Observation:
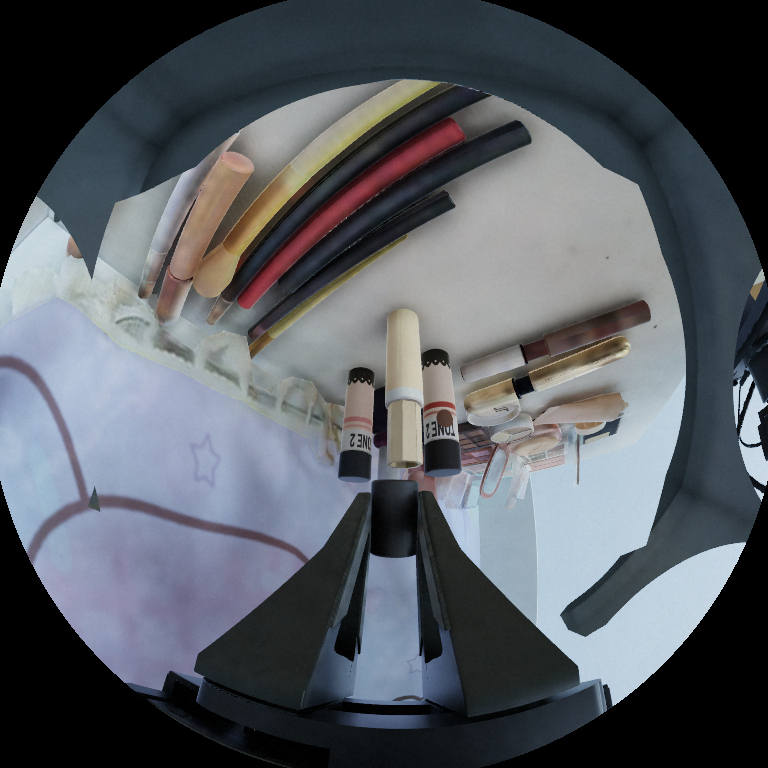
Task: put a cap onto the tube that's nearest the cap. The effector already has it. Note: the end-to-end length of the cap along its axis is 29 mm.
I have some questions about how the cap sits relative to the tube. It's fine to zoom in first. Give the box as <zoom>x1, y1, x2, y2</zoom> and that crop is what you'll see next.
<zoom>310, 440, 460, 590</zoom>
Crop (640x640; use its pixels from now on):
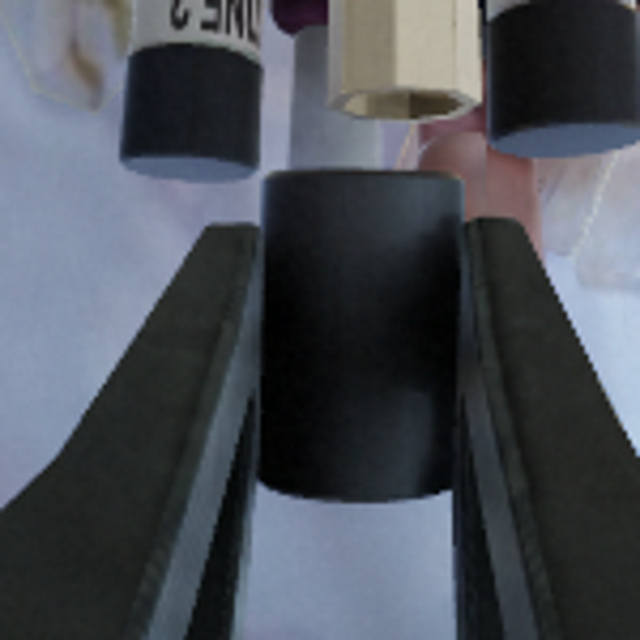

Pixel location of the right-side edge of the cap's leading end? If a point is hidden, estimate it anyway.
(465, 174)

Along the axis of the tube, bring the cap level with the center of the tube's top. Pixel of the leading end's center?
(364, 107)

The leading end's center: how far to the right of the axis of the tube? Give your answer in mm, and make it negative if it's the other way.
-3.7

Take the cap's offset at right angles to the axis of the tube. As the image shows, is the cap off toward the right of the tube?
No

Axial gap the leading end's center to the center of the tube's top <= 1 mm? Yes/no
No

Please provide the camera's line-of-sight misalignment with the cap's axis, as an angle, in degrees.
86 degrees

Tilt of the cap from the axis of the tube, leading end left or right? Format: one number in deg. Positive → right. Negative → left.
0

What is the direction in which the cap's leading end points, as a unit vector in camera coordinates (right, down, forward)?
[0.02, -0.91, 0.40]

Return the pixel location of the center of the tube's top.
(404, 106)

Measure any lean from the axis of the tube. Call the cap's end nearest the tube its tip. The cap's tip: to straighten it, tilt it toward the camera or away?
Away, by 8°.

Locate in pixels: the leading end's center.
(363, 174)
